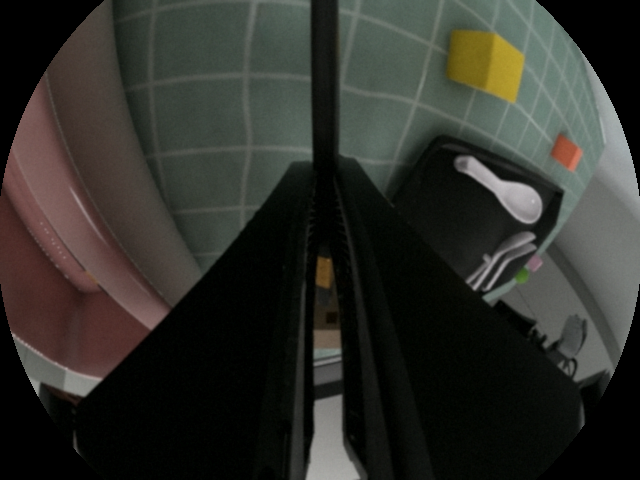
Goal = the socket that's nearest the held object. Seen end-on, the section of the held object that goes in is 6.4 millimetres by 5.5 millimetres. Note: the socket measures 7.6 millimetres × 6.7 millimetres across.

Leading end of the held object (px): (325, 301)
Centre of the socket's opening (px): (332, 317)
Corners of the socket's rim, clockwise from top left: (325, 311), (338, 311), (338, 324), (325, 324)
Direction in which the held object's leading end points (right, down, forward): [0.01, 0.69, 0.73]
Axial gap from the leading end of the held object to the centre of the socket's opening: 18 mm
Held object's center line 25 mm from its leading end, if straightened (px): (325, 268)
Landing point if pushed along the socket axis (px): (324, 317)
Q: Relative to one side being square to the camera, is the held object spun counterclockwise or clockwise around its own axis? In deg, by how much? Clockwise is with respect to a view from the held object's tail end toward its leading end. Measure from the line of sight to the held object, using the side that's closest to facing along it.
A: 20° clockwise
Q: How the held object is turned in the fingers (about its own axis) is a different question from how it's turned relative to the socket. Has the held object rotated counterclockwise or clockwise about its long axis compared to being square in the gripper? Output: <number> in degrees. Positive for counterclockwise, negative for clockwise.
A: -22
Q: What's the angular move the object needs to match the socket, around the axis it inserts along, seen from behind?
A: 21 degrees counterclockwise
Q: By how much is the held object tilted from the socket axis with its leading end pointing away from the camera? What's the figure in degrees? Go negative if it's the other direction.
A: +2
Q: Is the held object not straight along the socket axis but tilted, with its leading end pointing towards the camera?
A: No
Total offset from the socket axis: 4 mm
